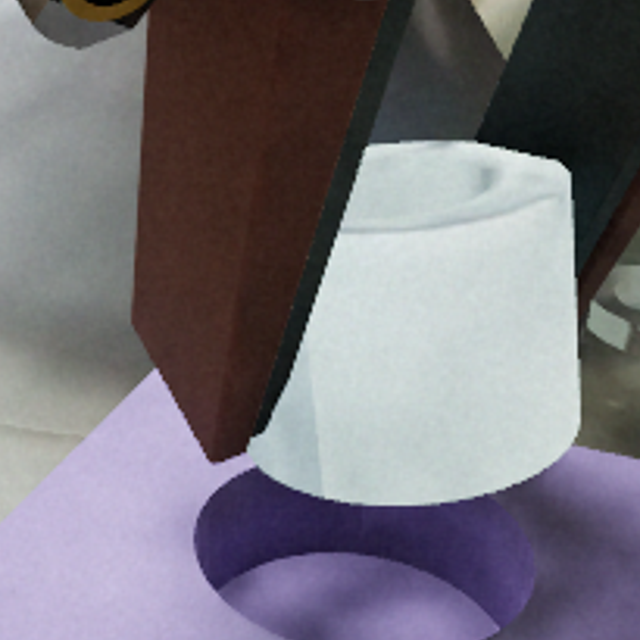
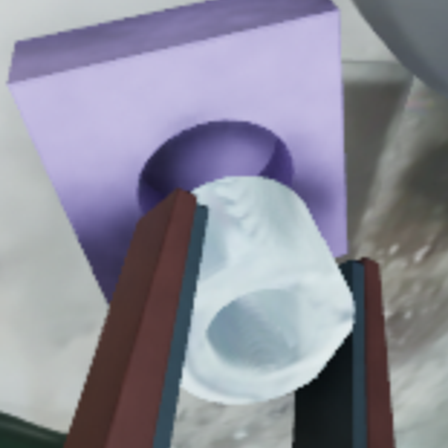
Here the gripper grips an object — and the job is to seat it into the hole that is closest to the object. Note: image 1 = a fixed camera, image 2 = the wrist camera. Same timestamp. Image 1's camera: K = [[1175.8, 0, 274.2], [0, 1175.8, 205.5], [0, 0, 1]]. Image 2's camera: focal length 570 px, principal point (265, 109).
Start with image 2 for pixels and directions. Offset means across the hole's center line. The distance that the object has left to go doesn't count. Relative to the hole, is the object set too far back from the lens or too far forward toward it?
Too far back from the lens, 3.7 mm.
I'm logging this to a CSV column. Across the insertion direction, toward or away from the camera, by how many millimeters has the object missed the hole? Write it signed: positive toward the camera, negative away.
-3.7
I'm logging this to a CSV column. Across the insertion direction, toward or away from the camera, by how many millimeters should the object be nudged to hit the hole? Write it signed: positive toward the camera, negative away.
3.7
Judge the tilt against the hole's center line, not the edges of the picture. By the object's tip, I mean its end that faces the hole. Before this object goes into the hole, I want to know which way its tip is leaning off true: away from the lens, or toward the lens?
Away from the lens
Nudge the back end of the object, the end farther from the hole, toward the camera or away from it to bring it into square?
Away from it
